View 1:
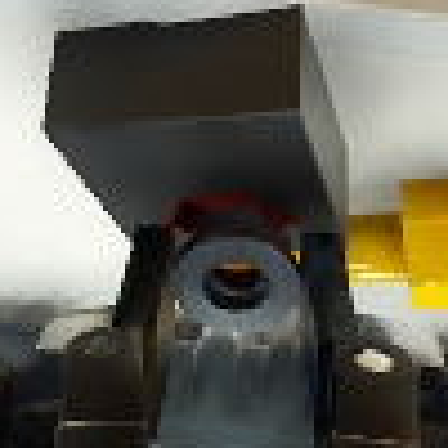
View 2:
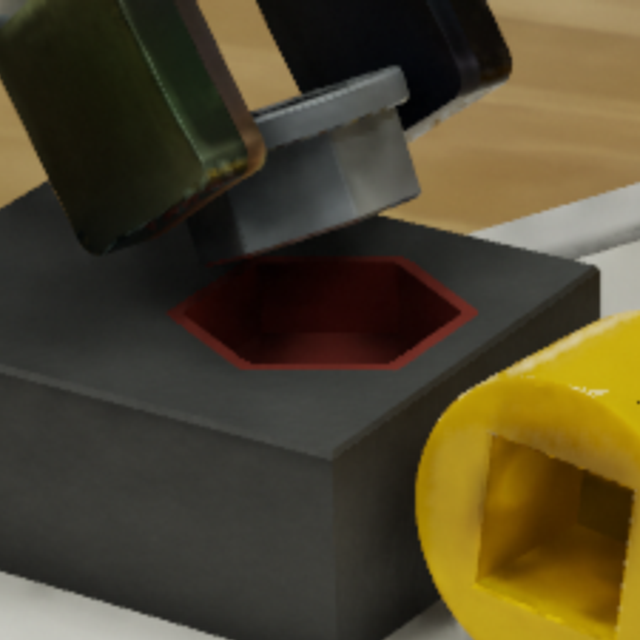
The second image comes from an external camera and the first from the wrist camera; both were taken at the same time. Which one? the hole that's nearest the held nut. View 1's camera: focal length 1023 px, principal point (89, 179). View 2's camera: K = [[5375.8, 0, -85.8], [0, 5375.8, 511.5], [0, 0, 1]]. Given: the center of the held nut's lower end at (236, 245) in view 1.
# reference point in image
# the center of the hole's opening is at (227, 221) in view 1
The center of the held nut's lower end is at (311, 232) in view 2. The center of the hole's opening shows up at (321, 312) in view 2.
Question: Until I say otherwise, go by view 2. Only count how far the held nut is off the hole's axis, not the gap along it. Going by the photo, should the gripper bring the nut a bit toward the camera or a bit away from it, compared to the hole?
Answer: A bit toward the camera, 4 mm.

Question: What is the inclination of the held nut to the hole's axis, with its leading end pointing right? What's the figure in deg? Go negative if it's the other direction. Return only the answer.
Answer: 16.6

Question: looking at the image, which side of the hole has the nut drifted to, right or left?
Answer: left

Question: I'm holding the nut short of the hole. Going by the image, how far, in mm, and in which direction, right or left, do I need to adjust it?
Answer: 1 mm, right

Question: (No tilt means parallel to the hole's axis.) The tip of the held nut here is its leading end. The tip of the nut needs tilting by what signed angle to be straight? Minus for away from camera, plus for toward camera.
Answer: -21.2°
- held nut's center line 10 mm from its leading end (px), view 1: (235, 280)
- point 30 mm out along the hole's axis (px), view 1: (219, 368)
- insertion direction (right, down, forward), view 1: [0.11, -0.90, 0.43]
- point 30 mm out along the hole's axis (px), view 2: (312, 2)
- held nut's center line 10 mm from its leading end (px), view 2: (277, 127)
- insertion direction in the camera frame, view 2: [0.06, 0.89, 0.45]
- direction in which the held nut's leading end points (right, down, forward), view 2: [0.32, 0.94, 0.07]
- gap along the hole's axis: 0.6 cm
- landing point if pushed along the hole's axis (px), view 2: (313, 296)
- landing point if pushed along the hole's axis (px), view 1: (237, 215)
